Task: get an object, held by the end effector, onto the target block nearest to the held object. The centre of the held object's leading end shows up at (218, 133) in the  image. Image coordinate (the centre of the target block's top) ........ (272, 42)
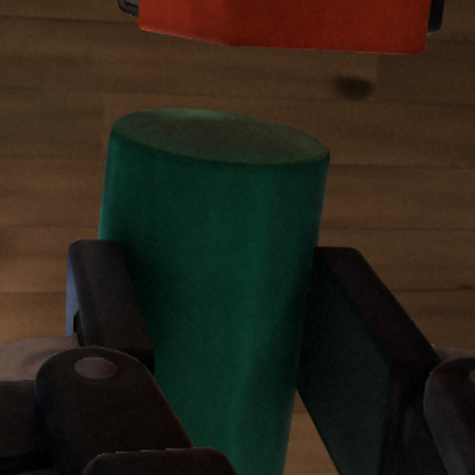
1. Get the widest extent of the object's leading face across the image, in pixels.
223 px

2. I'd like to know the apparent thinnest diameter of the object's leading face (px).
54 px

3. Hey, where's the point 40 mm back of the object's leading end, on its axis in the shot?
(186, 392)

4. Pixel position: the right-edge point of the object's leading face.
(331, 147)

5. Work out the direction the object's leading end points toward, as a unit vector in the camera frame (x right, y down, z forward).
[0.07, -0.97, -0.25]

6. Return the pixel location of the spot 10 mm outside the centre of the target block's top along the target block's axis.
(265, 113)

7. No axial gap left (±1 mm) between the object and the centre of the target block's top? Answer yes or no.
No

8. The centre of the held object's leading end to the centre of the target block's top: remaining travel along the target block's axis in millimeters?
13.1 mm

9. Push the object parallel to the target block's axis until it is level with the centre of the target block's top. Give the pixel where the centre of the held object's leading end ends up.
(227, 40)

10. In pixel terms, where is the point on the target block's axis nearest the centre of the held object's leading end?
(263, 134)

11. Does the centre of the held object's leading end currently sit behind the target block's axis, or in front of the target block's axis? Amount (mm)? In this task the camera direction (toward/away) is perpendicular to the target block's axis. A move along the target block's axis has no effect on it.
Can't tell exactly from this view: probably between 7.0 mm in front and 12.0 mm behind. A closer look or another angle would help.

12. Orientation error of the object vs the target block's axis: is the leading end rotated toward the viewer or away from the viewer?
Toward

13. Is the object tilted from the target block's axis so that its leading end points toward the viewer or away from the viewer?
Toward

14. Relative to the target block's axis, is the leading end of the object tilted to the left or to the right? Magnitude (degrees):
Right, 2°

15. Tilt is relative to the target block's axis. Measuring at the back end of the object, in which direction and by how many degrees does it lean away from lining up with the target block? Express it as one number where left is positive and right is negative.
+2°

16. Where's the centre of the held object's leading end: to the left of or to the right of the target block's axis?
Left
